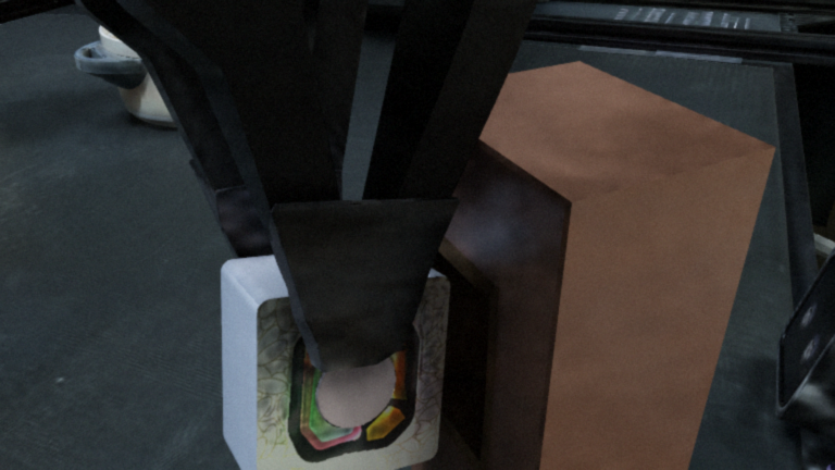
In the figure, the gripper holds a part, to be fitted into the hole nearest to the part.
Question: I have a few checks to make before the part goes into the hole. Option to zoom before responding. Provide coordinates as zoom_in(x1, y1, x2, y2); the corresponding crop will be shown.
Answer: zoom_in(140, 30, 570, 460)
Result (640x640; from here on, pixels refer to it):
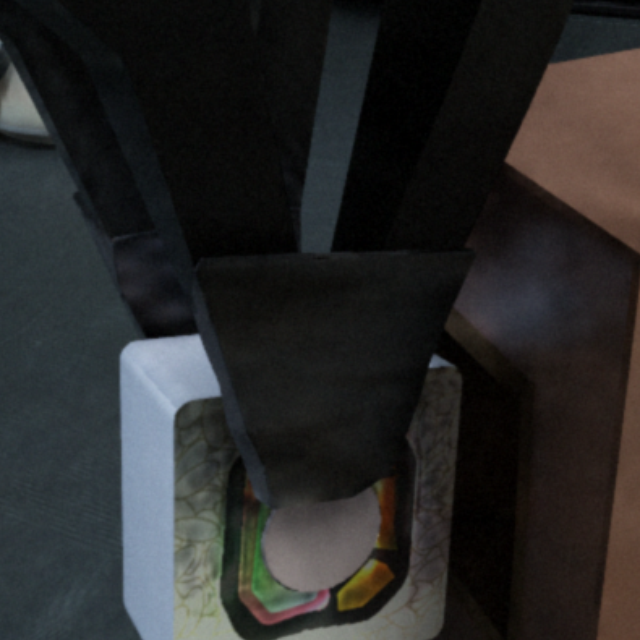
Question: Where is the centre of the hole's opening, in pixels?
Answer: (467, 478)
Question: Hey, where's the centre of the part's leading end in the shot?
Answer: (411, 471)
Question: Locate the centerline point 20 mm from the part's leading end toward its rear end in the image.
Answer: (276, 497)
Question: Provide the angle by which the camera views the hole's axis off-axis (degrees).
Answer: 67.0
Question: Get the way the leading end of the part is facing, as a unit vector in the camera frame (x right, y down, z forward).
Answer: [0.87, -0.09, 0.49]
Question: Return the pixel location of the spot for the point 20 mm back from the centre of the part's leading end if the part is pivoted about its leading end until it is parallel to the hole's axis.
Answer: (275, 517)
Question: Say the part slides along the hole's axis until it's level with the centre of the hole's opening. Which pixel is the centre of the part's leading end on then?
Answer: (454, 457)
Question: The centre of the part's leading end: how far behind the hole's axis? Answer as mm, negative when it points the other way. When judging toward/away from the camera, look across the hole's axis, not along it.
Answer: +2
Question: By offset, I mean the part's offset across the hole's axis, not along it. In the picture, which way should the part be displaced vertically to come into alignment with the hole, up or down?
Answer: Down
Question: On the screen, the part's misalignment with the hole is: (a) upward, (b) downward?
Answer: (a) upward
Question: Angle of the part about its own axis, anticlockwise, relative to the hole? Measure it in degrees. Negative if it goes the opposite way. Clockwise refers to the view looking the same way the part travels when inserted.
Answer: +11.4
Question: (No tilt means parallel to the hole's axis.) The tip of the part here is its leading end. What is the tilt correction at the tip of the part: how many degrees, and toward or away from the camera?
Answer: 7.9° toward the camera
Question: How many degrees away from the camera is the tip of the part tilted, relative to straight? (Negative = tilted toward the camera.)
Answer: 7.9°
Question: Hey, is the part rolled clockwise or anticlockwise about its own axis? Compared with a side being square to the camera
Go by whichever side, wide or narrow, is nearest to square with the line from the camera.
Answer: clockwise
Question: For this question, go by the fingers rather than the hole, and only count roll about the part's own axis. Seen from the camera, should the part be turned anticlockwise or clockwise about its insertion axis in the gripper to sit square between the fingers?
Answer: Anticlockwise
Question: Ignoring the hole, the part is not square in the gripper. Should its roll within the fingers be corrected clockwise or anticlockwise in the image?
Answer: Anticlockwise
